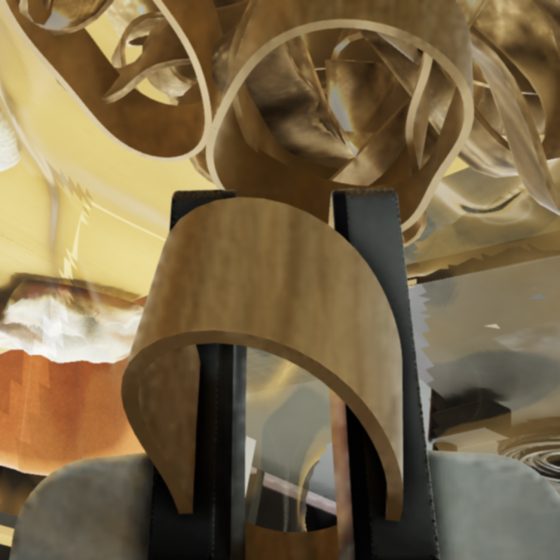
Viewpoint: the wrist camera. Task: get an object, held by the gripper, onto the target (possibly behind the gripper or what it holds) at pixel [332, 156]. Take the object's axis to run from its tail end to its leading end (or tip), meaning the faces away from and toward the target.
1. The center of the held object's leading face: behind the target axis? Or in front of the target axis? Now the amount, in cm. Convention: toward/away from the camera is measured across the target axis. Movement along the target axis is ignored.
in front, 0.83 cm

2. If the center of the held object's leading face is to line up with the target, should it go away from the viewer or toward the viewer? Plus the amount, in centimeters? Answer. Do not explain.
away, 0.83 cm

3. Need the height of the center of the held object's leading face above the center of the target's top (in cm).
4.01 cm

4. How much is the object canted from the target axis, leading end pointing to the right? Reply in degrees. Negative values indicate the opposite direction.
-7

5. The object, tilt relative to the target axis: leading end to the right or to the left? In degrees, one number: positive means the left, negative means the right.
7

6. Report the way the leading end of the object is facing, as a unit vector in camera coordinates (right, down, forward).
[0.05, -0.72, 0.70]

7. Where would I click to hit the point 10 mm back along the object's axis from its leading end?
x=285, y=507

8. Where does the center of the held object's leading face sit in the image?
x=288, y=412

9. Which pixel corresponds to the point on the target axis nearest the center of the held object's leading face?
x=284, y=436

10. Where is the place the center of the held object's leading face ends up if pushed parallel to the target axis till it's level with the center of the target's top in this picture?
x=340, y=113

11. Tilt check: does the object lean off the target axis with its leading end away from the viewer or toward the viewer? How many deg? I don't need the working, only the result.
away, 16°

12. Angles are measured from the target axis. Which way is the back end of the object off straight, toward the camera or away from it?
Toward the camera, by 16°.

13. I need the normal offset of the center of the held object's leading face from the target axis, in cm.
0.83 cm
